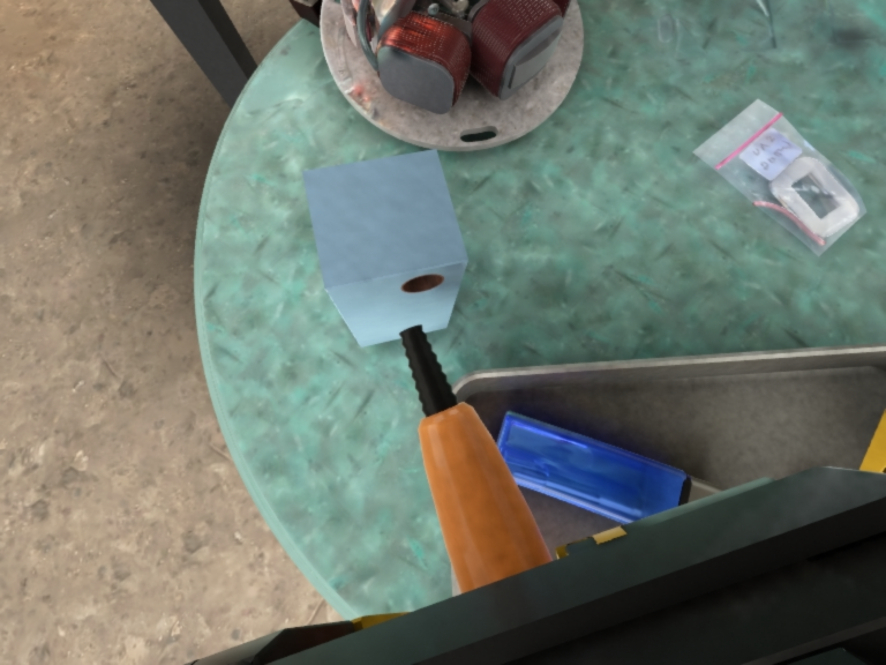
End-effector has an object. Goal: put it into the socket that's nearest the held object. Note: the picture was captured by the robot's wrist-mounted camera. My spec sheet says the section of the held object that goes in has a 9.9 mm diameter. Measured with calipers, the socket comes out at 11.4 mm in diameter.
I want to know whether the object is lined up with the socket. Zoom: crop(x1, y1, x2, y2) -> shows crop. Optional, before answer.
crop(260, 250, 510, 500)
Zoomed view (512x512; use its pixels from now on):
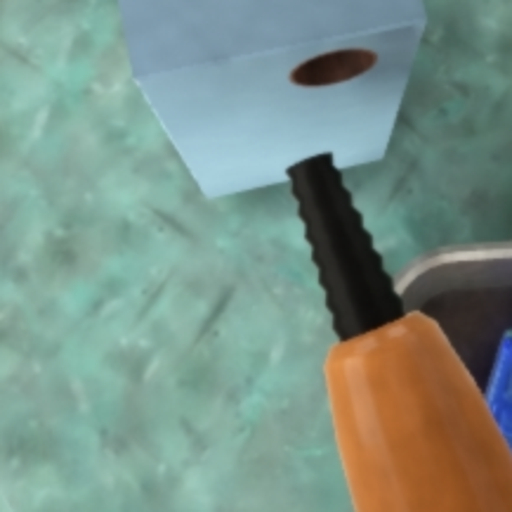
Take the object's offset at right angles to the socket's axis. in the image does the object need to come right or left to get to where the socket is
right
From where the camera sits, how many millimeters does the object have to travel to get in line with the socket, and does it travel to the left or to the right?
6 mm, to the right
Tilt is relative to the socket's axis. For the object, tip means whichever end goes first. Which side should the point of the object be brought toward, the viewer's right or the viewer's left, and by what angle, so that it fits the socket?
The viewer's right, 7°
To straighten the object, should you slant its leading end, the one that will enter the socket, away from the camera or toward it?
away
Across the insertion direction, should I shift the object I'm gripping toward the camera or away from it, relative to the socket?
I should shift it away from the camera.
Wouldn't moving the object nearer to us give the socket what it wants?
No
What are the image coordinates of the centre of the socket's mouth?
(333, 68)
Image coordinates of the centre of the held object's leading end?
(307, 159)
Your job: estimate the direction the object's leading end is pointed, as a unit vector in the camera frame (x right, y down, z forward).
[-0.37, -0.92, 0.15]
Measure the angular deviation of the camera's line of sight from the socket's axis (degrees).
69°
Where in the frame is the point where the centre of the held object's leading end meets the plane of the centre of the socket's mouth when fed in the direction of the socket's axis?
(287, 74)
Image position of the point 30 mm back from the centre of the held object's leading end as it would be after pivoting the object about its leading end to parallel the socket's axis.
(362, 389)
